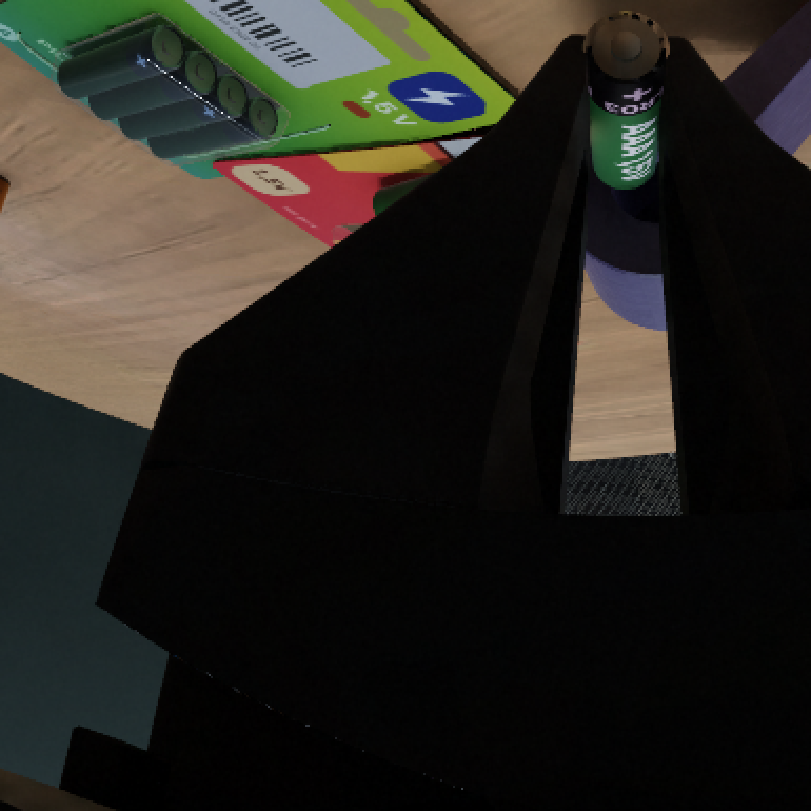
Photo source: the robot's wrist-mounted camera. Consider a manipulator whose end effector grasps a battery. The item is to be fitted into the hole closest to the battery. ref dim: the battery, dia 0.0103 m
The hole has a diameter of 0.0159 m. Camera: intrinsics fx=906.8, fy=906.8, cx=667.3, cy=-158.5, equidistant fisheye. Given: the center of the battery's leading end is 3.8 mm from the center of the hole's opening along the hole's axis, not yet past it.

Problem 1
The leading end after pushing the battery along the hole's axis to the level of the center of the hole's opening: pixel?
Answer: x=627, y=170

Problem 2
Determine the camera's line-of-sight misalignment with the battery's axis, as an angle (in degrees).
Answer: 18 degrees

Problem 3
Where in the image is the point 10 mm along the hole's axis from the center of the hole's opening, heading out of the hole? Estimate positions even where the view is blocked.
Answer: x=652, y=151

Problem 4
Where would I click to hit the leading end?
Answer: x=624, y=160

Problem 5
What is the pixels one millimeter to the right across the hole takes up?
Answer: 6.2

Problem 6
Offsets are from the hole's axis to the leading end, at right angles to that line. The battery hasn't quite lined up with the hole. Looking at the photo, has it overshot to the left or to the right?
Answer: It has overshot to the left.

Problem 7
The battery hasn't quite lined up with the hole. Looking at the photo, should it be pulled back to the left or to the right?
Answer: It should be pulled back to the right.

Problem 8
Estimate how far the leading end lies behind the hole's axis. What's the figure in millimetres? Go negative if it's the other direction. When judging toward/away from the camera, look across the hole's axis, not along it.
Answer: 2.7

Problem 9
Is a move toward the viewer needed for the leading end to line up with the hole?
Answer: Yes

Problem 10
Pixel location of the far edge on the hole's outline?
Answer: x=648, y=136

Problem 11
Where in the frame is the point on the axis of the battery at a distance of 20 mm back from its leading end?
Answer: x=625, y=117

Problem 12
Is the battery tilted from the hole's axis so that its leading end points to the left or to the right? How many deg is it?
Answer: Left, 5 degrees

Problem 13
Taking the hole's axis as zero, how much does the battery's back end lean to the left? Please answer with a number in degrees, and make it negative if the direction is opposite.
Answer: -5

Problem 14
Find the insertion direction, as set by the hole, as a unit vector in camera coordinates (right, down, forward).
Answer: [0.08, 0.72, 0.69]

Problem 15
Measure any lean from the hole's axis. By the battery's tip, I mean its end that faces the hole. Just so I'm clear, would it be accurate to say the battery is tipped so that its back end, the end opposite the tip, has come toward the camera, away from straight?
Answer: Yes

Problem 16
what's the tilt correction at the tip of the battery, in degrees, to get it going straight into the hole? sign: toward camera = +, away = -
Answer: +10°

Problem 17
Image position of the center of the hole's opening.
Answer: x=658, y=178

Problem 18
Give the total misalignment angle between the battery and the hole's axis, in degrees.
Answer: 11 degrees
